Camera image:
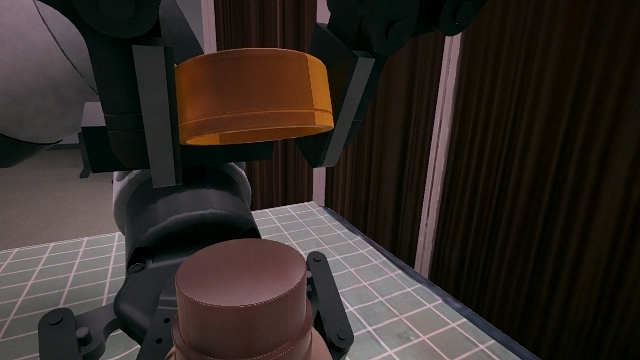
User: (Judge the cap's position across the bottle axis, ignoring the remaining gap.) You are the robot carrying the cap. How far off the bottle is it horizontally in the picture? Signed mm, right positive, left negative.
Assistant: +5.0 mm

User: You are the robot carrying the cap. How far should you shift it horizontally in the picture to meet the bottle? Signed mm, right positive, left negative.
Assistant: -5.0 mm

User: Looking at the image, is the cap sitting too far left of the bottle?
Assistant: No

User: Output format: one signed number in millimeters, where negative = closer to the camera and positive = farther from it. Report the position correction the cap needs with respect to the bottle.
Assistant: -5.3

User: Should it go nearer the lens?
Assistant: Yes

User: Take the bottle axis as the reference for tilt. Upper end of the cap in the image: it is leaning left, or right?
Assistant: left

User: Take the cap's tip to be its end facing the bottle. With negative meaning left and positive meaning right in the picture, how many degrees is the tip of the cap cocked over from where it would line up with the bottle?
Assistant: 5°

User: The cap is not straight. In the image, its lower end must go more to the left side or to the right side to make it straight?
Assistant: left

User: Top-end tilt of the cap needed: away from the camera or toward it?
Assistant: The top end needs tilting 14° toward the camera.

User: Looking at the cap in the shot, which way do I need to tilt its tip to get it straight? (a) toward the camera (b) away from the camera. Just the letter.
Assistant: b

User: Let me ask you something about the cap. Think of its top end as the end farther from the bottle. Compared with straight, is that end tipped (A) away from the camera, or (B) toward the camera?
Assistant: A
